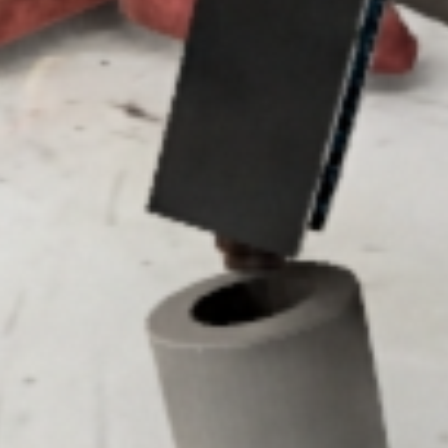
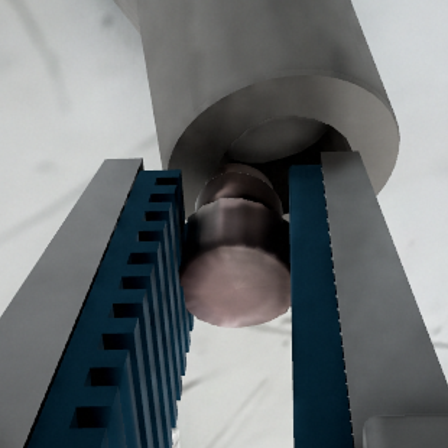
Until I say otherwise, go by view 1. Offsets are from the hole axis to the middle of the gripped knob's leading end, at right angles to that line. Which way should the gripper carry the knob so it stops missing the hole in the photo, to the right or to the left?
It should carry it to the left.

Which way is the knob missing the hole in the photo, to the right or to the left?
It's missing it to the right.

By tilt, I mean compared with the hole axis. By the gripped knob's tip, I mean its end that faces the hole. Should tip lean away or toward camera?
away

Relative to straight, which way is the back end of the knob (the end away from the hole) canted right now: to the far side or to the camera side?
Far side

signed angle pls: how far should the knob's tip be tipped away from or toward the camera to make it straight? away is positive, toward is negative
+8°

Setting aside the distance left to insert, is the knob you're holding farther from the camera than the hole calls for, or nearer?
Farther

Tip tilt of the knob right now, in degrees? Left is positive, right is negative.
+11°
